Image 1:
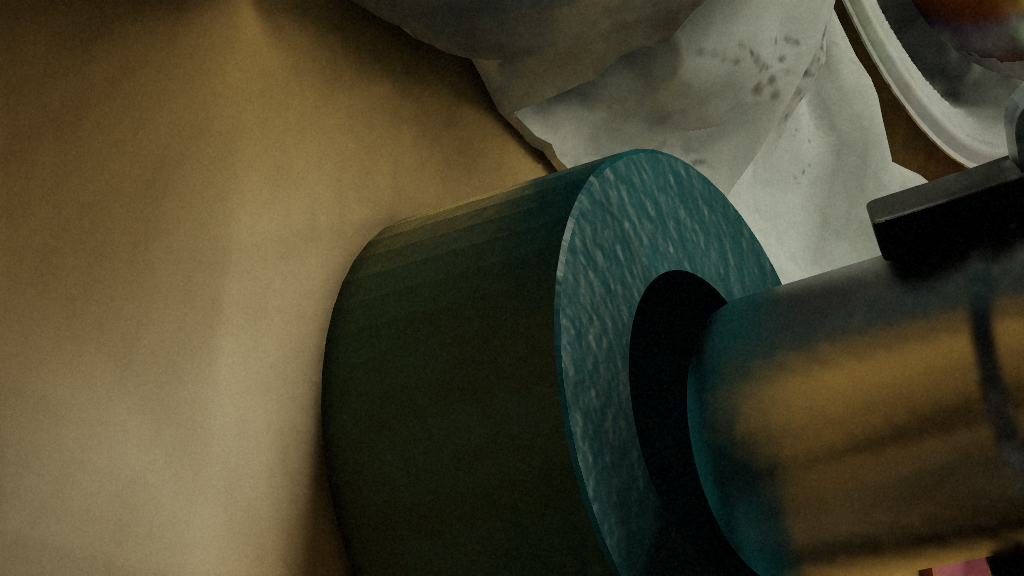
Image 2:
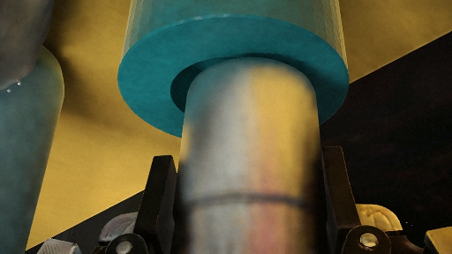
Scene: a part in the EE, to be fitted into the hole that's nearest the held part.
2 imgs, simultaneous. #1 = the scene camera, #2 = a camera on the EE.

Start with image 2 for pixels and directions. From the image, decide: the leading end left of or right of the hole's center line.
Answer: right
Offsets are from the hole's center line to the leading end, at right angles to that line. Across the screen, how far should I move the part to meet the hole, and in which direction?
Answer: 7.9 mm to the left
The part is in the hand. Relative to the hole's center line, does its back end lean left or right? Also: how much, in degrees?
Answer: left, 1 degree
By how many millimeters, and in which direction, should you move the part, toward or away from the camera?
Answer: 7.2 mm away from the camera
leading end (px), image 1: (750, 449)
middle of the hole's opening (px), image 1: (709, 420)
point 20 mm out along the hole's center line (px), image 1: (810, 396)
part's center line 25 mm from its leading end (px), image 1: (876, 418)
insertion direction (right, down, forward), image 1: [-0.83, 0.23, 0.50]
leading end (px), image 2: (250, 91)
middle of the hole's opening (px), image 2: (232, 96)
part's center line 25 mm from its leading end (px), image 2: (250, 143)
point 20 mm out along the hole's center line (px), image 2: (231, 136)
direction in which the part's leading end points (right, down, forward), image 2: [0.04, -0.87, 0.50]
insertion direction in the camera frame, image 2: [0.03, -0.87, 0.49]
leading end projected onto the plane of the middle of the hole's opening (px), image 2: (250, 86)
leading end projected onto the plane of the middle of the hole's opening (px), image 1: (739, 452)
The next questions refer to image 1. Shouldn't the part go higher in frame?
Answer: Yes
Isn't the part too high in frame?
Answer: No
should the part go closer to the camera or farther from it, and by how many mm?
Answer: closer to the camera, 8.3 mm
